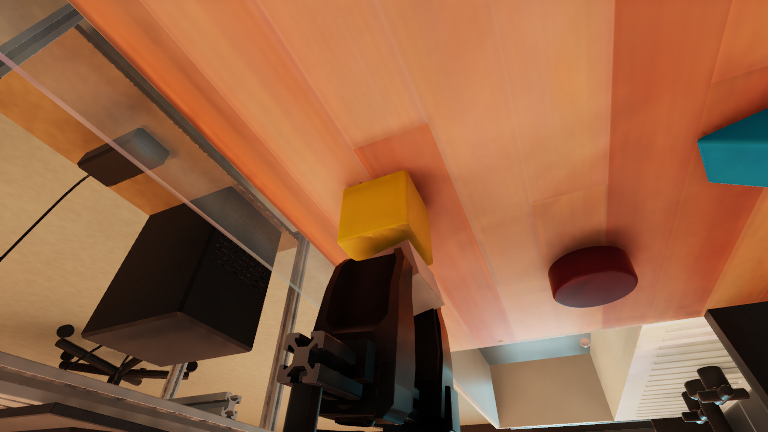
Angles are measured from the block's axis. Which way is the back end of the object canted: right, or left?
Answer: It's canted right.

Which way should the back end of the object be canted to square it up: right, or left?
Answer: It should be canted left.

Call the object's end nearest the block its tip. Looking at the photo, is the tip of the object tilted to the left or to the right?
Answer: To the left.

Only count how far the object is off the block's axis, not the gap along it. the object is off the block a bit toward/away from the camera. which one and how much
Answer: away, 2.9 mm

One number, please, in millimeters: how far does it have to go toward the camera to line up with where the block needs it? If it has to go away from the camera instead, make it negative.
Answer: +2.9 mm

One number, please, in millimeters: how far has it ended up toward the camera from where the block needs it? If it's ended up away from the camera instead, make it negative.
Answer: -2.9 mm

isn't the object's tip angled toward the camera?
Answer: no
